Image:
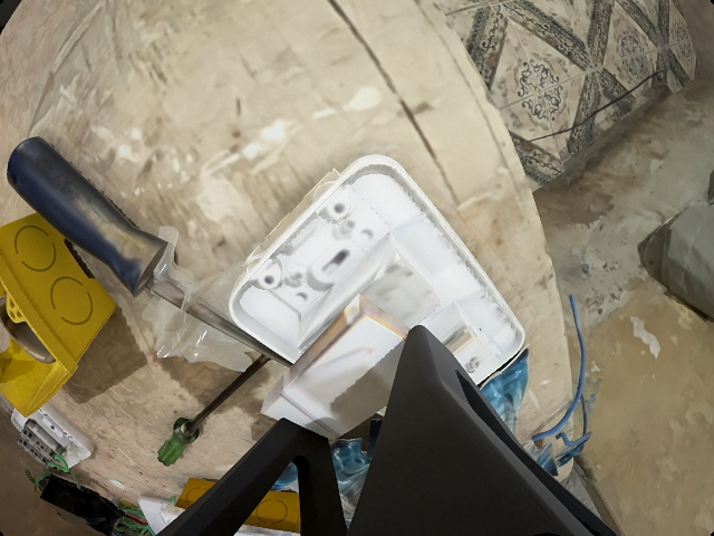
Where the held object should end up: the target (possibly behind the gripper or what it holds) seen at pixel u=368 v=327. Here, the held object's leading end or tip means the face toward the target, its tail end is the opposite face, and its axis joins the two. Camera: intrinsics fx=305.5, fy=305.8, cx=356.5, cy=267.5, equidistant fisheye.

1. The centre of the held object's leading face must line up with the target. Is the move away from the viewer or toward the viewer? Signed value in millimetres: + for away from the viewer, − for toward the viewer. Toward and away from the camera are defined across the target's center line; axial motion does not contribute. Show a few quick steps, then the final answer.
Leading end at (345, 375), target at (368, 327)
Gap along the axis ≈ 18.3 mm
Pushed straight on, it lands at (340, 335)
Its miss has a component of 3.0 px away from the viewer
Scale that way ≈ 2.41 px/mm
Offset = 3.0 / 2.41 = 1.2 mm
So: -1.2
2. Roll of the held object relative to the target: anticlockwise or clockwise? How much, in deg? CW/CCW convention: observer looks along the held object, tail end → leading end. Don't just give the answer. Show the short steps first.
Across its leading end, its midline runs from (303, 351) to (382, 395)
Matched to the target, that would run from (308, 348) to (377, 398)
So it's rolled about 8° anticlockwise
So: anticlockwise, 8 degrees
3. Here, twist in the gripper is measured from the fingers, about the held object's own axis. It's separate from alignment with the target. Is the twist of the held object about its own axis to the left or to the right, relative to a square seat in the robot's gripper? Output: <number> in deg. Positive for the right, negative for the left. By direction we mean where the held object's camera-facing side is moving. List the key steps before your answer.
Across its leading end, its midline runs from (303, 351) to (382, 395)
Square in the fingers, that would run from (307, 348) to (378, 397)
So it's rolled about 7° to the left
So: -7
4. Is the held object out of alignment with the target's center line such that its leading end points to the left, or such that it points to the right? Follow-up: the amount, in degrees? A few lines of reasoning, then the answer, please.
Leading end at (345, 375)
10 mm back along its center line: (344, 402)
If it were straight, that would be at (348, 402)
The difference has a component of 4.1 px to the left
At about 3.92 px/mm, that's 4.1 / 3.92 = 1.0 mm
Its tail end leans asin(1.0 / 10) = 6° that way, so its leading end points to the right
So: right, 6 degrees
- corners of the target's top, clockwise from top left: (294, 349), (399, 257), (443, 303), (342, 381)
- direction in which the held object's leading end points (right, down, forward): [-0.01, -0.44, 0.90]
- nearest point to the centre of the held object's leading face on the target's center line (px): (377, 366)
